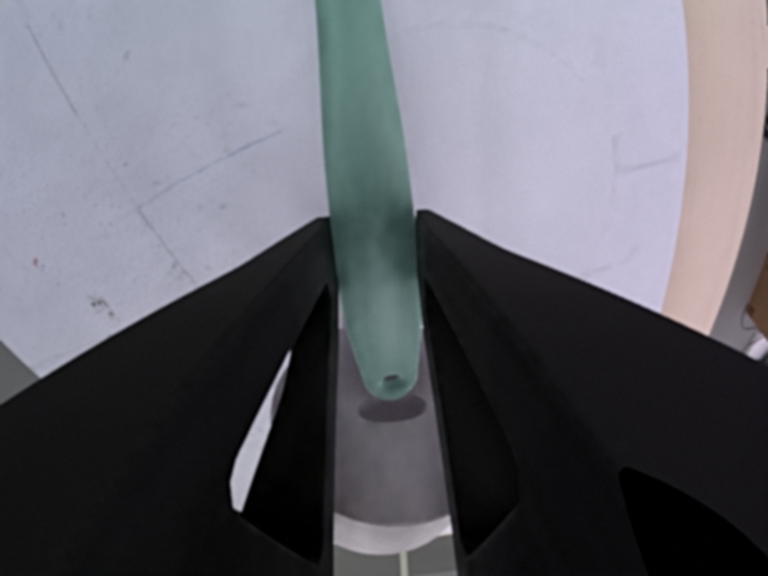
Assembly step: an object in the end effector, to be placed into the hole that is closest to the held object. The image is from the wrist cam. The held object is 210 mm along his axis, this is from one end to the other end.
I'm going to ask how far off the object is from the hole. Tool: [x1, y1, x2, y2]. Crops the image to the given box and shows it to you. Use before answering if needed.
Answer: [250, 210, 520, 480]
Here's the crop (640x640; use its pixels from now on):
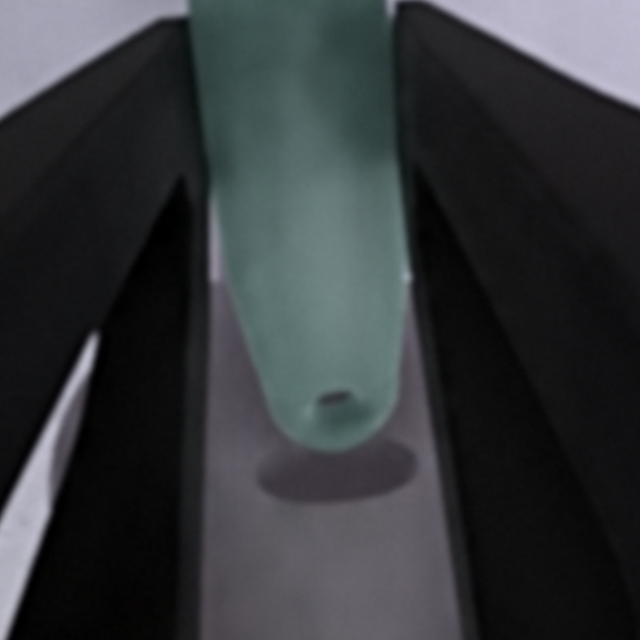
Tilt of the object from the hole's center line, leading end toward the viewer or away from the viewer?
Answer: toward
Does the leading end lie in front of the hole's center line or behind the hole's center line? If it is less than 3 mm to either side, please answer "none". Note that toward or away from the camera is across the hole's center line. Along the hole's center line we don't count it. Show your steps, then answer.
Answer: Leading end at [338, 444], hole at [338, 469]
Gap along the axis ≈ 2.3 mm
Pushed straight in, it lands at [336, 454]
Its miss has a component of 14.5 px away from the viewer
Scale that way ≈ 6.94 px/mm
Offset = 14.5 / 6.94 = 2.1 mm
Final answer: none
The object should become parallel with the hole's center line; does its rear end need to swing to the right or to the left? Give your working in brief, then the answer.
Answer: Leading end at [338, 444]
50 mm back along its center line: [294, 52]
If it were straight, that would be at [409, 101]
The difference has a component of 127.1 px to the left
At about 11.89 px/mm, that's 127.1 / 11.89 = 10.7 mm
Its rear end leans asin(10.7 / 50) = 12° that way, so its leading end points to the right
Final answer: right
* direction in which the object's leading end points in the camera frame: [0.09, 0.85, 0.52]
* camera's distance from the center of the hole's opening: 11.1 cm
